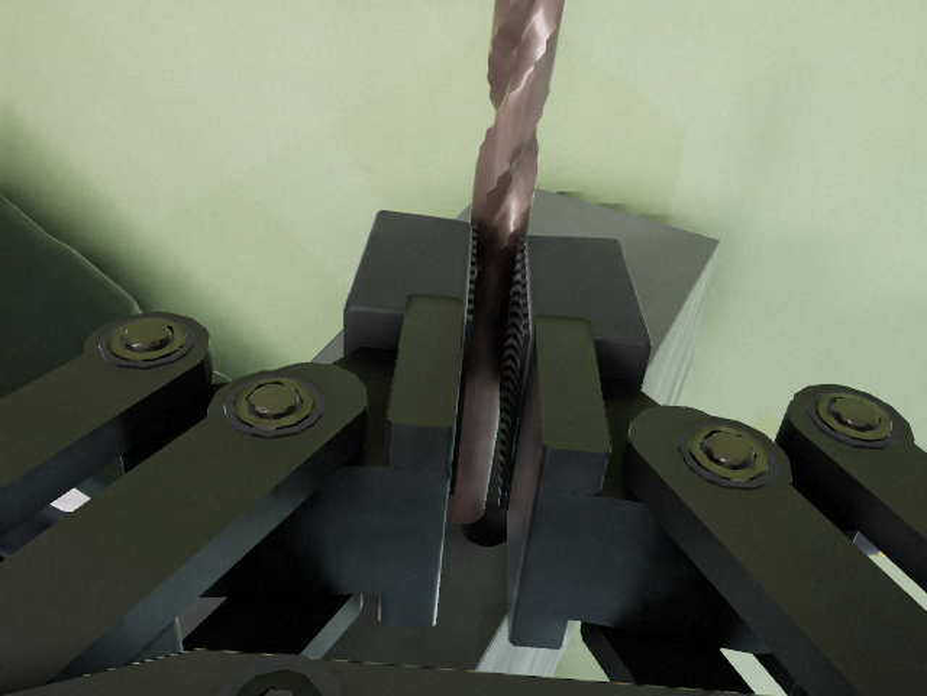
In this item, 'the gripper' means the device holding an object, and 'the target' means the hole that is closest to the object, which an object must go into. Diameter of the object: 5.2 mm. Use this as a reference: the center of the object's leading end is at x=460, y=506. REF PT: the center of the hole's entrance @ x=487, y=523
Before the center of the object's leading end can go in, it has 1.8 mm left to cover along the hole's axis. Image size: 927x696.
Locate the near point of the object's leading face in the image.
x=460, y=524

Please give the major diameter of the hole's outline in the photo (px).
55

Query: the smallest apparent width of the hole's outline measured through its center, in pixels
44

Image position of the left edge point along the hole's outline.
x=460, y=523

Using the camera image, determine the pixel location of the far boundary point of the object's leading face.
x=461, y=490

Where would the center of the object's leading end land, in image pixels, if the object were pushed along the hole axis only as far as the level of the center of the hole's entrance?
x=460, y=516

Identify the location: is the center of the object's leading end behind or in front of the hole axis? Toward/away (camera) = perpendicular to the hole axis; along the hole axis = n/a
behind

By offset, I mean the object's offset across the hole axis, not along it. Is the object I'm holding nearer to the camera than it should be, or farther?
It's farther than it should be.

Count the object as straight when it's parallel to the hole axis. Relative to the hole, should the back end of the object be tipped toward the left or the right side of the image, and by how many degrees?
Toward the left side, 6 degrees

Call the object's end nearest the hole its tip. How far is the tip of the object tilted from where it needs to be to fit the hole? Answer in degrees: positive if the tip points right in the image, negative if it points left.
-6°

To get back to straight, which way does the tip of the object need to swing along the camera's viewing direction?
Away from the camera

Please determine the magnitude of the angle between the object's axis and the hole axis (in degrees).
10

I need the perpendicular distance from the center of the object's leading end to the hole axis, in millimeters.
3.1
